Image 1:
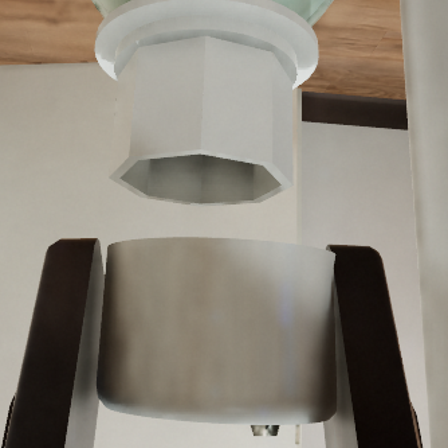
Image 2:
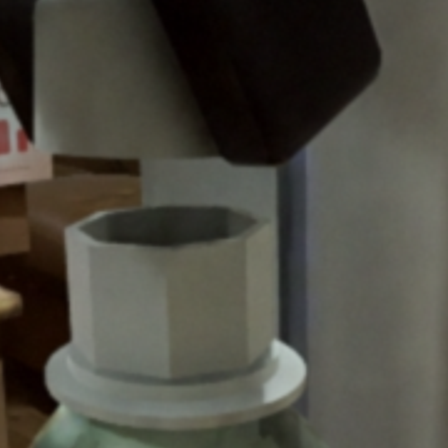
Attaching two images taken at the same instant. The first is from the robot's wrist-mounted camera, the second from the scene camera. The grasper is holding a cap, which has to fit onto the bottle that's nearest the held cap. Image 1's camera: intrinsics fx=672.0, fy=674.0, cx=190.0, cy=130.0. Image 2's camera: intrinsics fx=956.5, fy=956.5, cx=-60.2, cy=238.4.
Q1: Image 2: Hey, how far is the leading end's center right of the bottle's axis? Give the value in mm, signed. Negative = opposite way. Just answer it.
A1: -0.9
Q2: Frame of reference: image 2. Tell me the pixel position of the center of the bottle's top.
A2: (165, 223)
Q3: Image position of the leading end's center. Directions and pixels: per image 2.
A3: (155, 146)
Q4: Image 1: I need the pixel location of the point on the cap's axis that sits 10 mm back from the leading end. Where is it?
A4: (219, 333)
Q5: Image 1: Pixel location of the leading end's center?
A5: (221, 254)
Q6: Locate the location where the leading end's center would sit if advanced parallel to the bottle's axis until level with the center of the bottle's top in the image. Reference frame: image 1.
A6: (224, 188)
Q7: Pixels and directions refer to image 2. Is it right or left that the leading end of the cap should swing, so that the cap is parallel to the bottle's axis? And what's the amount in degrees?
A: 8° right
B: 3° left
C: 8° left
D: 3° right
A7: D
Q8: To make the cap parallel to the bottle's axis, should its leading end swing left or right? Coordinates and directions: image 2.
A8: right
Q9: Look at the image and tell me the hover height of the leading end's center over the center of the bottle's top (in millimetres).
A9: 9.1
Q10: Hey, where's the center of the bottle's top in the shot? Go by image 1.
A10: (200, 182)
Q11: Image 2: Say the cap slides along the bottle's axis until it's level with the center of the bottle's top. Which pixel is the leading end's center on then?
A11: (157, 216)
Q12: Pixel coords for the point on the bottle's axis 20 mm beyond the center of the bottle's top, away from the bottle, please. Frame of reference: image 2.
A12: (160, 58)
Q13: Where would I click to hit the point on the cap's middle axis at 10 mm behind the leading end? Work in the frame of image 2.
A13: (157, 64)
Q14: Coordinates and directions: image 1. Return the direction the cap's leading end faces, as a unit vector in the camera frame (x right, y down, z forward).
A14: [0.05, -0.95, 0.29]
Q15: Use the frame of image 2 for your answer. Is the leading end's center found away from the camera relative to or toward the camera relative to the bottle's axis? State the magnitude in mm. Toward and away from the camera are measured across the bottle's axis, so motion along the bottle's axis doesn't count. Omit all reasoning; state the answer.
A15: 3.7 mm away
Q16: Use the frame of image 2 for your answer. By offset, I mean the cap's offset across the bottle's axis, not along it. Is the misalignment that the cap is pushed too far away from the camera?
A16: Yes
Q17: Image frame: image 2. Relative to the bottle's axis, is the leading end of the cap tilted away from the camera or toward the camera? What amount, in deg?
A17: 4° toward
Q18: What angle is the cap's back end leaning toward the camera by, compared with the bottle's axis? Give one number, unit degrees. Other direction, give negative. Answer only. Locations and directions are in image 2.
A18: -4
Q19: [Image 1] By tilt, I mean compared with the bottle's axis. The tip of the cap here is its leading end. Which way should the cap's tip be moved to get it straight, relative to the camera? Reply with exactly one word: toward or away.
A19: away
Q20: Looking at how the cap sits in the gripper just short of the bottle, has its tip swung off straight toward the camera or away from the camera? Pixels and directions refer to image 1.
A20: Its tip has swung 5° toward the camera.
